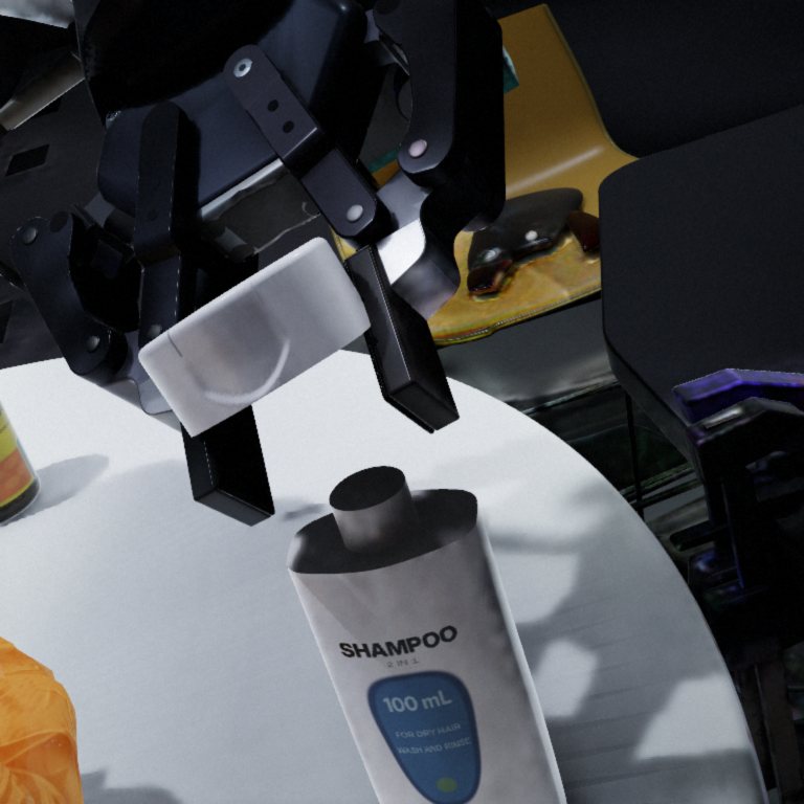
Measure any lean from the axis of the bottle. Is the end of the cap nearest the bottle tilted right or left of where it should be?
right
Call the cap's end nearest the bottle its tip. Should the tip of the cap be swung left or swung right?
It should be swung left.
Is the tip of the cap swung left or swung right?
It's swung right.
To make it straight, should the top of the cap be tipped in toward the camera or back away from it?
It should be tipped 17 degrees in toward the camera.
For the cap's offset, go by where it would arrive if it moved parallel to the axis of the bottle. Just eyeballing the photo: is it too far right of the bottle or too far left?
It's too far left.
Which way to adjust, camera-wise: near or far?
Far.
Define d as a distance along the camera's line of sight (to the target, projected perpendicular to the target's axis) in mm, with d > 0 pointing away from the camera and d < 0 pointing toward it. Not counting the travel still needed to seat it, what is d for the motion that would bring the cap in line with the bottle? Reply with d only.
2.5
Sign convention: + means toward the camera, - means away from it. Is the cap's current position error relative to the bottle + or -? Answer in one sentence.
The error is +.
